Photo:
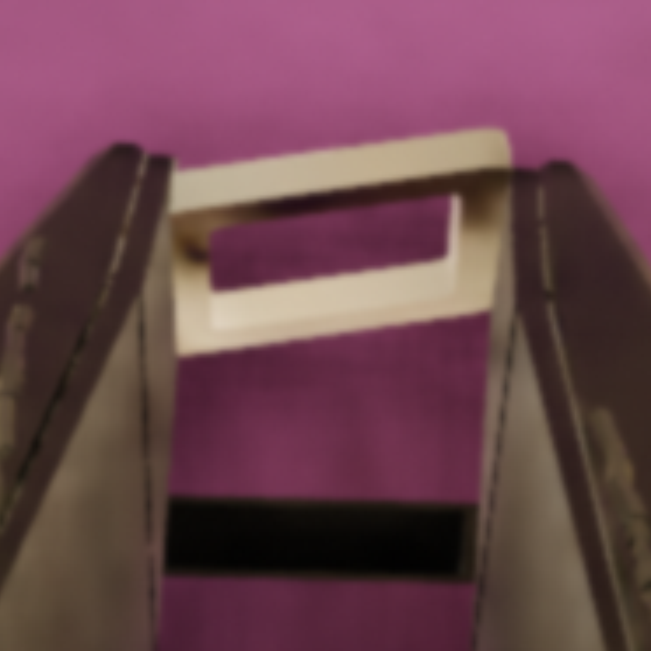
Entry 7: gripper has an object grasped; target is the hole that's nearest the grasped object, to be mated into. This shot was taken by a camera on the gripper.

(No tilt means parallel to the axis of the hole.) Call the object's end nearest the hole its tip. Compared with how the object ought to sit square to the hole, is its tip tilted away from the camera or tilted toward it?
Away from the camera
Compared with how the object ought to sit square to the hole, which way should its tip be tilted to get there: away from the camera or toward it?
Toward it
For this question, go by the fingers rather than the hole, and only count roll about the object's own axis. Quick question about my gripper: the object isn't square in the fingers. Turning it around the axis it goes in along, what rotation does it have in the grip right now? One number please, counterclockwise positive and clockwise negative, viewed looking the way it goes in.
13°
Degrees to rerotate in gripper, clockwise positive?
+13°
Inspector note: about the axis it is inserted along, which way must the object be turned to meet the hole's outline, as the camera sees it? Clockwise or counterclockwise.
clockwise
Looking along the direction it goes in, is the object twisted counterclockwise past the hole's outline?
Yes.
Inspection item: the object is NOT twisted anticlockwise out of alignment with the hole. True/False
False
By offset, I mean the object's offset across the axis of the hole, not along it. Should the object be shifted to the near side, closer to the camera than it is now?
Yes
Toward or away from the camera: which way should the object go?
Toward the camera
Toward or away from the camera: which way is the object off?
Away from the camera
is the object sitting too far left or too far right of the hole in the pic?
too far right
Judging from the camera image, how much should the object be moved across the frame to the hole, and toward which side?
1.8 mm toward the left
